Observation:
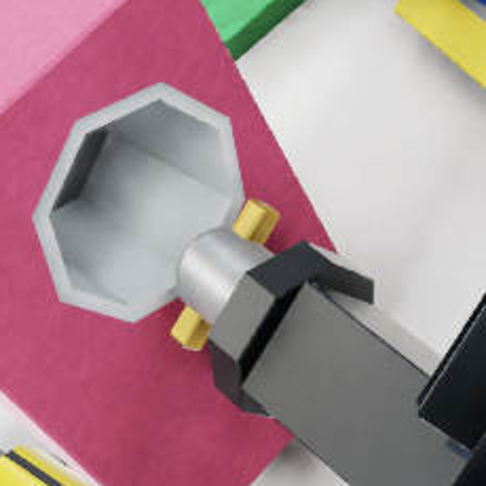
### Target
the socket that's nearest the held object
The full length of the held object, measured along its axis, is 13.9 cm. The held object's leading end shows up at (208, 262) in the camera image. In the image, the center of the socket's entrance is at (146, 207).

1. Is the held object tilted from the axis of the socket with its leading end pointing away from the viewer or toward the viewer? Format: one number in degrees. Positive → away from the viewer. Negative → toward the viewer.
-4.6
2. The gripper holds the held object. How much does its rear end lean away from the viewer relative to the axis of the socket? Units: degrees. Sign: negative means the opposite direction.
+4.6
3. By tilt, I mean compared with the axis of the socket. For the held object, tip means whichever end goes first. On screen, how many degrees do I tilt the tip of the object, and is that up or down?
6.7°, down
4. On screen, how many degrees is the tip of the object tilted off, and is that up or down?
6.7°, up
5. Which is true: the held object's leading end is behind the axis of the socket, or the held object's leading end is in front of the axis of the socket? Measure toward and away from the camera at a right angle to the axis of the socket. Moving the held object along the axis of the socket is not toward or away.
Behind
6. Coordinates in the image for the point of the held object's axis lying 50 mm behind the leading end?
(405, 424)
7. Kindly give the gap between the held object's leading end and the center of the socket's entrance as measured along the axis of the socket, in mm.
2 mm
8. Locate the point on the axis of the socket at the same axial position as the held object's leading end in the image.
(153, 211)
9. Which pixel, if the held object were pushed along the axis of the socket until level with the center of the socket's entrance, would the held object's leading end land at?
(202, 258)
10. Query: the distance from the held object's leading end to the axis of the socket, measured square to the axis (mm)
17 mm
